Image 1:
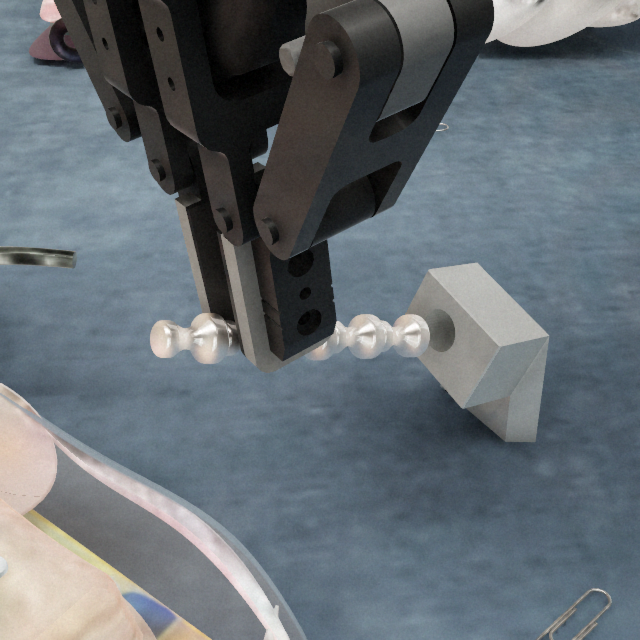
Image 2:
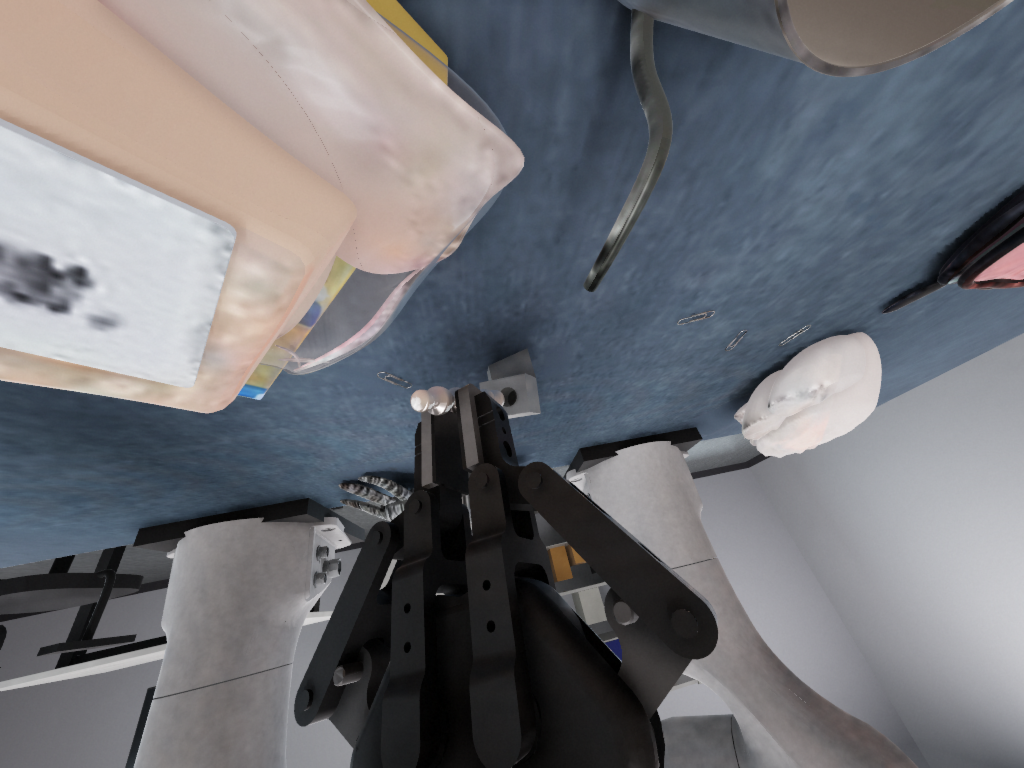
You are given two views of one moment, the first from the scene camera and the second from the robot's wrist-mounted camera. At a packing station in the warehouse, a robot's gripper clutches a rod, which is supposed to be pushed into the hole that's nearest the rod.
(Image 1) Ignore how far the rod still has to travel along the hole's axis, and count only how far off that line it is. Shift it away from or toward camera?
Away
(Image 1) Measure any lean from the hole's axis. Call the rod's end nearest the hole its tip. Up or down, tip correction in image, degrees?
Up 7°
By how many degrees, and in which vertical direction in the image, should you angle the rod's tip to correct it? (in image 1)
7° up
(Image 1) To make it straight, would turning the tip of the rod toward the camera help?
Yes
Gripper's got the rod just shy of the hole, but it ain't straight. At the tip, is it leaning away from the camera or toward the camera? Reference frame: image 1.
Away
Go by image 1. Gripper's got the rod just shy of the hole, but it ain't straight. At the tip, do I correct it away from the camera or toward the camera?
Toward
